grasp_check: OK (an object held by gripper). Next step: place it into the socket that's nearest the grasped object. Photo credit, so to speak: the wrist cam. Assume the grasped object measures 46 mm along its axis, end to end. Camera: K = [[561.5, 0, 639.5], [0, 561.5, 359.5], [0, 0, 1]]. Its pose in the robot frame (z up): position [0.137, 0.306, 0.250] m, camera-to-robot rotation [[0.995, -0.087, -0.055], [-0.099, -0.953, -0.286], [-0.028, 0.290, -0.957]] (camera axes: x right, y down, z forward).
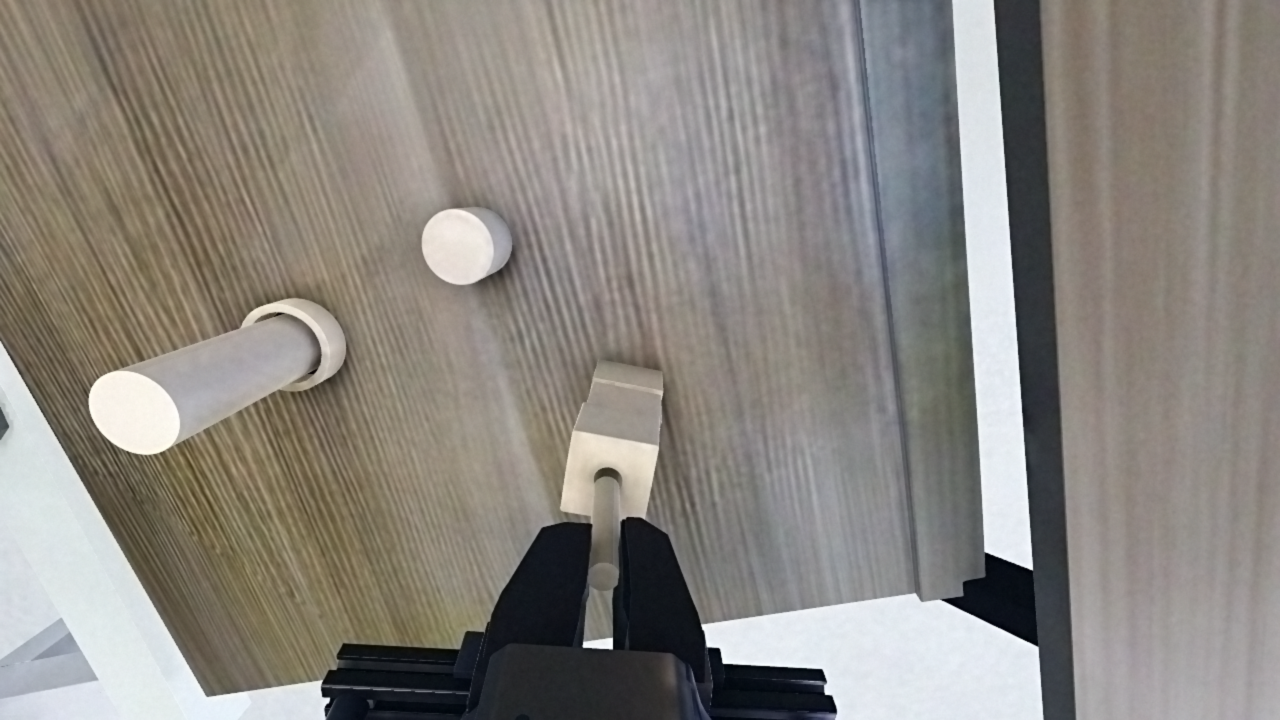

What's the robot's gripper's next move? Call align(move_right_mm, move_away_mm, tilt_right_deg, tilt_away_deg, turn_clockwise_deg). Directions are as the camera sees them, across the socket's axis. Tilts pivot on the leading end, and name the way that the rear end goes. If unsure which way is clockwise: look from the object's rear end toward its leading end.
align(0.2, -2.0, -4, 2, 0)
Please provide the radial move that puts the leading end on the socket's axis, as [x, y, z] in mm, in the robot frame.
[0.7, 1.9, 0.0]
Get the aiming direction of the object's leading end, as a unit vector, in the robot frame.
[-0.07, -0.02, -1.00]
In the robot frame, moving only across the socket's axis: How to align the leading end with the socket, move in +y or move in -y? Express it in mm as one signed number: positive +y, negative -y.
1.9
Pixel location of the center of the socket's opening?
[608, 480]
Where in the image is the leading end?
[606, 487]
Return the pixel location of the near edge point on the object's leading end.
[608, 475]
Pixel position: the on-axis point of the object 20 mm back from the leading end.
[605, 520]
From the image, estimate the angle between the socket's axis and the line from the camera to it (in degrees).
29
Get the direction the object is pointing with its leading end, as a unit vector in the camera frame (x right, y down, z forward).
[-0.04, -0.27, 0.96]
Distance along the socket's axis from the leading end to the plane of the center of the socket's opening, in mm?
1.2 mm
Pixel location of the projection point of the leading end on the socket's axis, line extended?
[607, 482]
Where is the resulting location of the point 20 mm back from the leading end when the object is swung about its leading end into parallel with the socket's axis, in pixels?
[600, 521]
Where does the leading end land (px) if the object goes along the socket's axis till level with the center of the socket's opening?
[606, 485]
